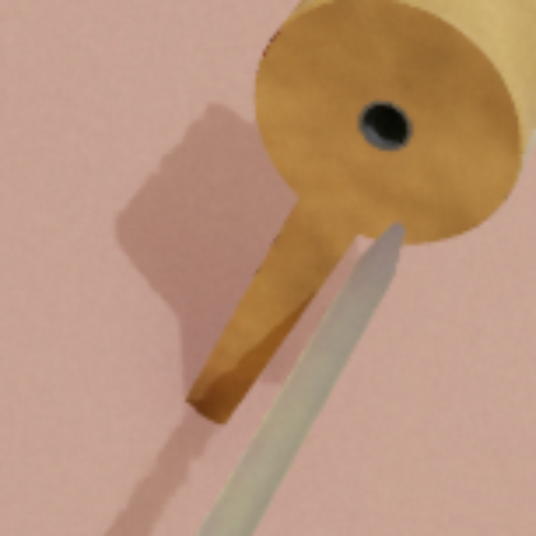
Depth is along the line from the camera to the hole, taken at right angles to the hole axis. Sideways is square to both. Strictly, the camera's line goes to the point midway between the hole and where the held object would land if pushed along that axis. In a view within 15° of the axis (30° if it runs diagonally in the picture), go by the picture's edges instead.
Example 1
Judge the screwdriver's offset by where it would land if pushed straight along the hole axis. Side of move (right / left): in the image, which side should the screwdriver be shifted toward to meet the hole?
Left
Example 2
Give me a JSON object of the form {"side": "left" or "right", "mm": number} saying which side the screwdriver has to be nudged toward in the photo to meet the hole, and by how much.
{"side": "left", "mm": 6.6}
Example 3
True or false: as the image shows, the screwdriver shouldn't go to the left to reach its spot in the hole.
False
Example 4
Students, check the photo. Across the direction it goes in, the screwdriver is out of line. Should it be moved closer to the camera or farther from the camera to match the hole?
Closer
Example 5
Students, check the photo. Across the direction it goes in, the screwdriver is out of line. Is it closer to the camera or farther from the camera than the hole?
Farther
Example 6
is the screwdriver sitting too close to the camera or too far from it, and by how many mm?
too far from the camera, 8.3 mm
